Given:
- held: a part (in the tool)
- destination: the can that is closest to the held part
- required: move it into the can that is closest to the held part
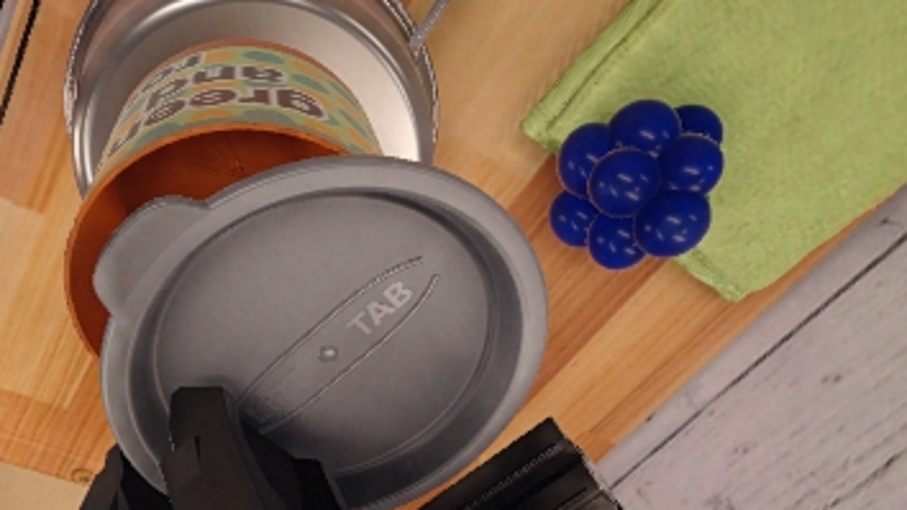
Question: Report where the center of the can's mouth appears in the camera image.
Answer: (249, 298)
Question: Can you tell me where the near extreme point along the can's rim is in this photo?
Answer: (230, 128)
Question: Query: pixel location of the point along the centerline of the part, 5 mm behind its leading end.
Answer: (334, 372)
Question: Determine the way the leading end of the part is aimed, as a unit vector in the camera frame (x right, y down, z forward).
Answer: [-0.22, -0.59, 0.78]
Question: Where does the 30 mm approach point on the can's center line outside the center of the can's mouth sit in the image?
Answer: (250, 412)
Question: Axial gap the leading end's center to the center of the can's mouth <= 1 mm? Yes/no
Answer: no
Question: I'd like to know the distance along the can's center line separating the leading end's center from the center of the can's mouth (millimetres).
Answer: 21.4
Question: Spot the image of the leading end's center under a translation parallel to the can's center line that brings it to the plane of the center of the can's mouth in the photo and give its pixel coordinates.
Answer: (316, 278)
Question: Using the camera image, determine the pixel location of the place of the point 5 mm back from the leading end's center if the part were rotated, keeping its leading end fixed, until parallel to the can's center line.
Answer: (330, 373)
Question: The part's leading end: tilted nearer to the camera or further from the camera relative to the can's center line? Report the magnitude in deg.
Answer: 1° further
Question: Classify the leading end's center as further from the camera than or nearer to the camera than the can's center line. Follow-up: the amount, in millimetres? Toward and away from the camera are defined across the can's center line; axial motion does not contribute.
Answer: 3.2 mm nearer
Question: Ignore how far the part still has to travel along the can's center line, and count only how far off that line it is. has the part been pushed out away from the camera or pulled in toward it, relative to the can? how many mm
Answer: pulled in toward the camera, 3.2 mm
